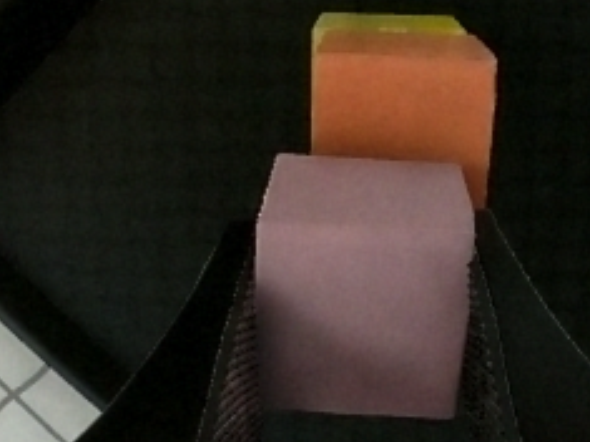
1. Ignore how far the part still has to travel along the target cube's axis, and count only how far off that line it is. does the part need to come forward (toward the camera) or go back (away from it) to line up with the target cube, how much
forward, 17.9 mm
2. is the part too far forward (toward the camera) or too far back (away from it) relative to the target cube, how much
too far back, 17.9 mm
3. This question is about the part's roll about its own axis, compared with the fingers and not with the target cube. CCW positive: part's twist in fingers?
-6°
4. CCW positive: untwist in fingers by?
+6°
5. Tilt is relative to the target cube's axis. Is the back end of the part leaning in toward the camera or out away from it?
away
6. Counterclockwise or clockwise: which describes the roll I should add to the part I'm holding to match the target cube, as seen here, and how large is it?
Counterclockwise, 2°.
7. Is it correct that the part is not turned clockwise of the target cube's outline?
No
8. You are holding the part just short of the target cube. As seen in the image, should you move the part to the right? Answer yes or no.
Yes
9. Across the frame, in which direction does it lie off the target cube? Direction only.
left
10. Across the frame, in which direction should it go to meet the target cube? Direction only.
right
